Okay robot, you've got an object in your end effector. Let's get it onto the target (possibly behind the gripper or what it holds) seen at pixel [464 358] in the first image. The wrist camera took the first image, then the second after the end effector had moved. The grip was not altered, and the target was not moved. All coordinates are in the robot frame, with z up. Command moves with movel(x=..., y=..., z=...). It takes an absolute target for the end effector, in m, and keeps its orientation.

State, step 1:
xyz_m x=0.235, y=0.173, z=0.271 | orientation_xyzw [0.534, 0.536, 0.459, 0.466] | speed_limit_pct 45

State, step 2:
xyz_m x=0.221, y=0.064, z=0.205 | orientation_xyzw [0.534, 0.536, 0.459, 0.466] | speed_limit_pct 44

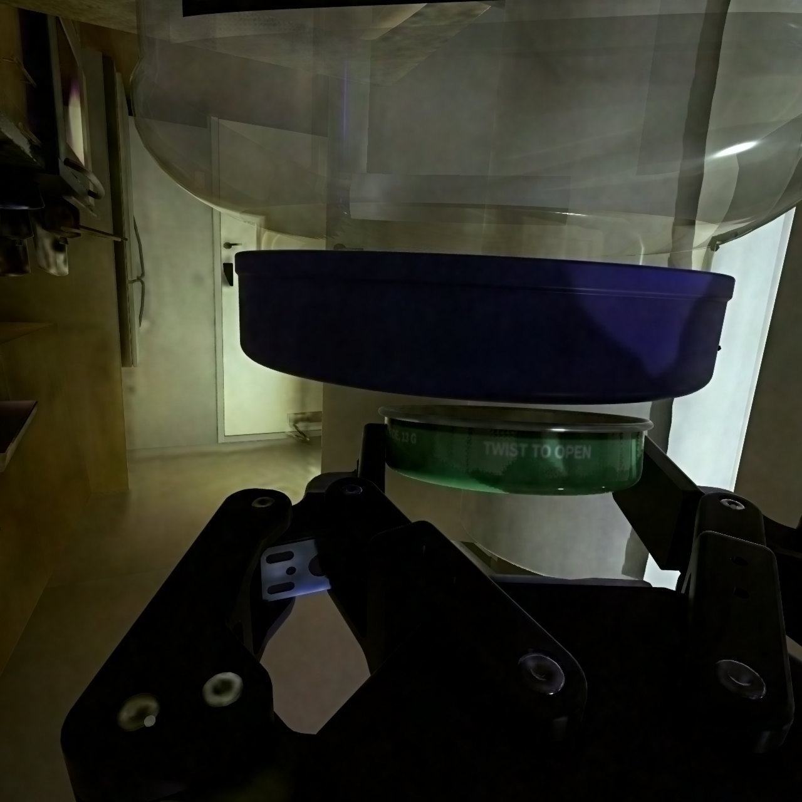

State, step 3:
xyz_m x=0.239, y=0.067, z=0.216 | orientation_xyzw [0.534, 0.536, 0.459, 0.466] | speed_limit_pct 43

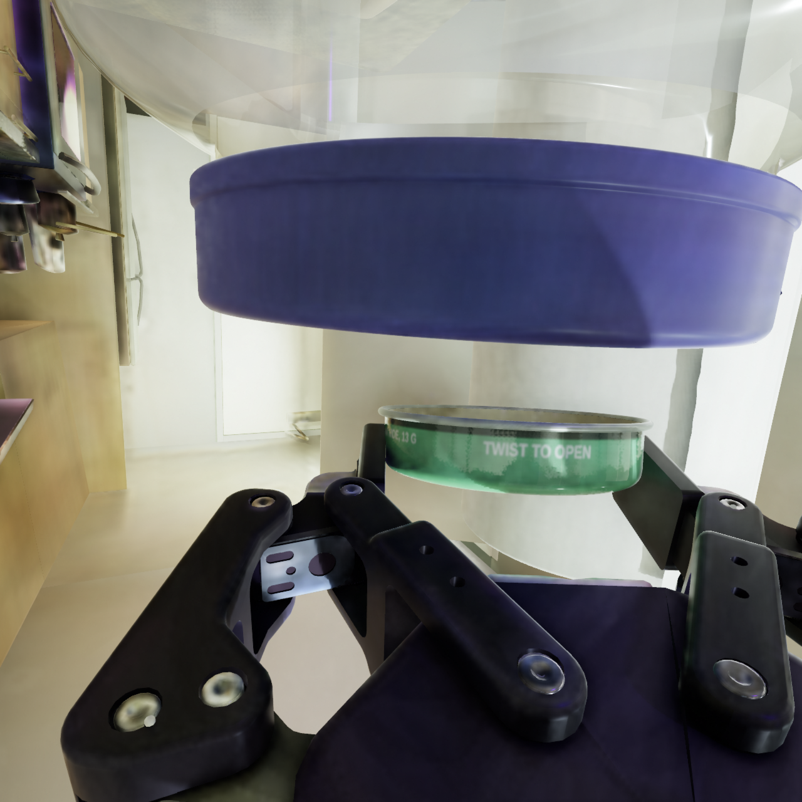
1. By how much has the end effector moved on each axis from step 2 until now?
x=0.018, y=0.003, z=0.011
